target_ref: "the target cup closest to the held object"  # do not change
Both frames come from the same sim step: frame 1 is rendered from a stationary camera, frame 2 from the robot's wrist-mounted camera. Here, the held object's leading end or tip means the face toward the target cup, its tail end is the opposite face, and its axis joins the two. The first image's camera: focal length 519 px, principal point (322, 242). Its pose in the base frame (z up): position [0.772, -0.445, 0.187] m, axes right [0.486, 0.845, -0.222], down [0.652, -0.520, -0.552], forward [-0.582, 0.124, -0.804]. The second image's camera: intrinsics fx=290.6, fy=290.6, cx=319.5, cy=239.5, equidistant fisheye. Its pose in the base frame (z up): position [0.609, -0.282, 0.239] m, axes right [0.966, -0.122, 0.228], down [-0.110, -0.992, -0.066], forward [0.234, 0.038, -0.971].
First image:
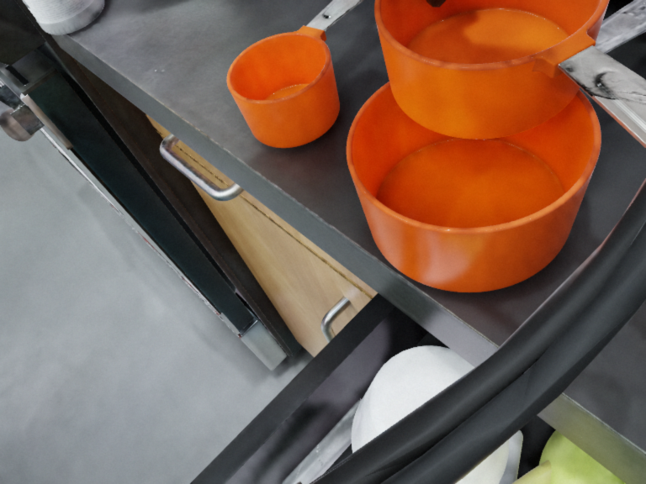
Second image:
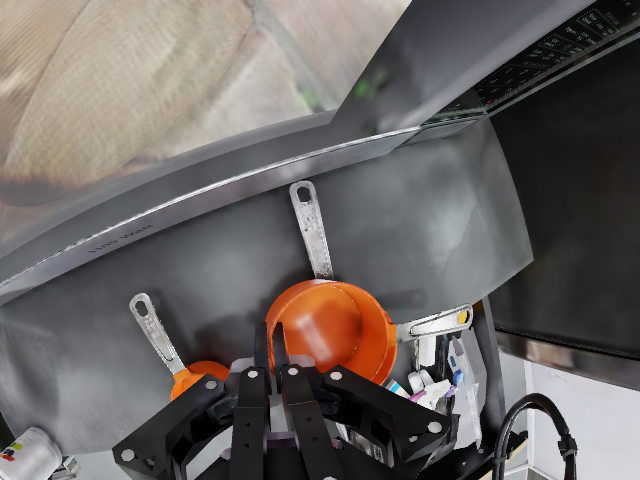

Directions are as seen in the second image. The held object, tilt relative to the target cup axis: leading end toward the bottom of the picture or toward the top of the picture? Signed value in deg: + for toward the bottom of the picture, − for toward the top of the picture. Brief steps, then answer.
Leading end at (316, 330)
30 mm back along its center line: (330, 344)
If it were straight, that would be at (327, 343)
The difference has a component of 1.3 px toward the bottom of the picture
At about 1.64 px/mm, that's 1.3 / 1.64 = 0.8 mm
Its tail end leans asin(0.8 / 30) = 2° that way, so its leading end points toward the top of the picture
Answer: -2
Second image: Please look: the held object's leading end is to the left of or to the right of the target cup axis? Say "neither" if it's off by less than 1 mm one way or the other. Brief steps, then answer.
Leading end at (316, 330), target cup at (342, 353)
Gap along the axis ≈ 4.7 mm
Pushed straight in, it lands at (314, 329)
Its miss has a component of 28.4 px left
Scale that way ≈ 1.39 px/mm
Offset = 28.4 / 1.39 = 20.4 mm
Answer: left
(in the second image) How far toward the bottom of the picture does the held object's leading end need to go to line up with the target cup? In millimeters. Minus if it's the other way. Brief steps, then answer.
Leading end at (316, 330), target cup at (342, 353)
Gap along the axis ≈ 4.7 mm
Pushed straight in, it lands at (314, 329)
Its miss has a component of 26.7 px toward the top of the picture
Scale that way ≈ 1.35 px/mm
Offset = 26.7 / 1.35 = 19.8 mm
Answer: 19.8
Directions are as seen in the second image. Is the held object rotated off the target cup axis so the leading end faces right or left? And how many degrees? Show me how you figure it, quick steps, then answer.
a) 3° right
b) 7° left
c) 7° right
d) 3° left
Leading end at (316, 330)
30 mm back along its center line: (330, 344)
If it were straight, that would be at (327, 343)
The difference has a component of 2.8 px right
At about 1.69 px/mm, that's 2.8 / 1.69 = 1.7 mm
Its tail end leans asin(1.7 / 30) = 3° that way, so its leading end points left
Answer: d
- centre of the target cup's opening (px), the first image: (465, 132)
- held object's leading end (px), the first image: (482, 70)
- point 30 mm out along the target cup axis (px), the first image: (465, 64)
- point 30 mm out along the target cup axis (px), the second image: (357, 368)
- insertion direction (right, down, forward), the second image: [-0.23, 0.07, 0.97]
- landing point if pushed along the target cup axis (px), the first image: (482, 80)
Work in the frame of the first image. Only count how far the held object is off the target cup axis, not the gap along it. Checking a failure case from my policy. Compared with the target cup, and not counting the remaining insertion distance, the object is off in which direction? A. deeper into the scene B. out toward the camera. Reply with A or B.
A
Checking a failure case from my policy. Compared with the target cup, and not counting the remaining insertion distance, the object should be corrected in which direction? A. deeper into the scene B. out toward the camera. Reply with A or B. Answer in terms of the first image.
B
